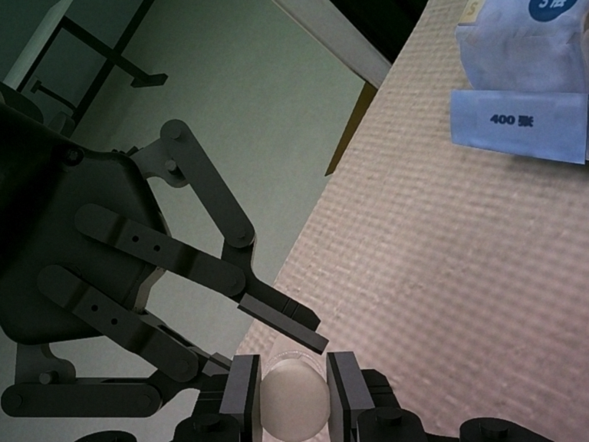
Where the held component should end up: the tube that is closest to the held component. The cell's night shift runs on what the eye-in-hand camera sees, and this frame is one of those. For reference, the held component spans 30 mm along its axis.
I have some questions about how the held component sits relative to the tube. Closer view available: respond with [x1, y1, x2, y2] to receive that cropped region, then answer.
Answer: [250, 320, 360, 430]
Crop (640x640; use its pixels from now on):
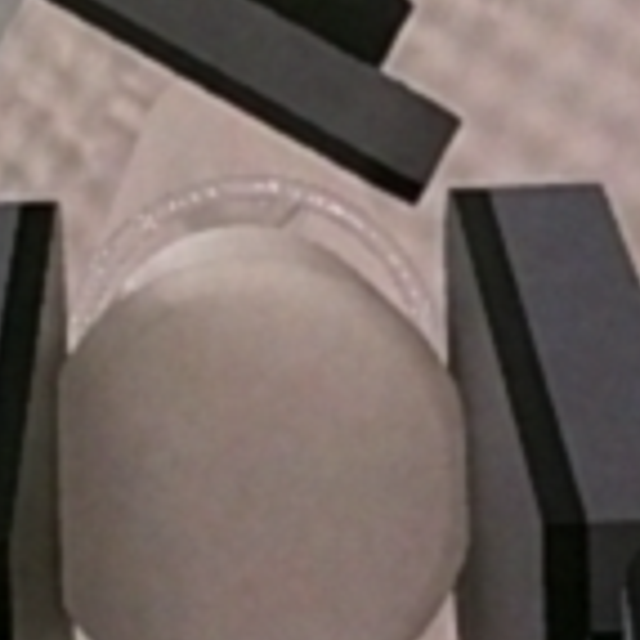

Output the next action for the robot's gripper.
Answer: It's lined up and straight, so push it straight in.

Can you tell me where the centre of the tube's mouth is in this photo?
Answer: (252, 371)

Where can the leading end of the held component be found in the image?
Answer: (245, 386)

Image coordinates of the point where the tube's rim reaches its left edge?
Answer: (83, 372)

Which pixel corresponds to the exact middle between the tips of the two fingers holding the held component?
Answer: (264, 469)

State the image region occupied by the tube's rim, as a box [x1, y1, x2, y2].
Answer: [84, 202, 417, 544]

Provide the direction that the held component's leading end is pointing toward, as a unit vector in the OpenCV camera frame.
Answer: [-0.02, 0.12, 0.99]

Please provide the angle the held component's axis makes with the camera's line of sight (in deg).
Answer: 8°

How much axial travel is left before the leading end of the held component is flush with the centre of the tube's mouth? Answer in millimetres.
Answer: Can't tell exactly from nearly end-on: probably 0 to 10 mm. A side view would help.

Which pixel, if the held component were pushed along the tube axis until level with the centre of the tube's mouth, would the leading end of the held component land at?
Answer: (244, 372)
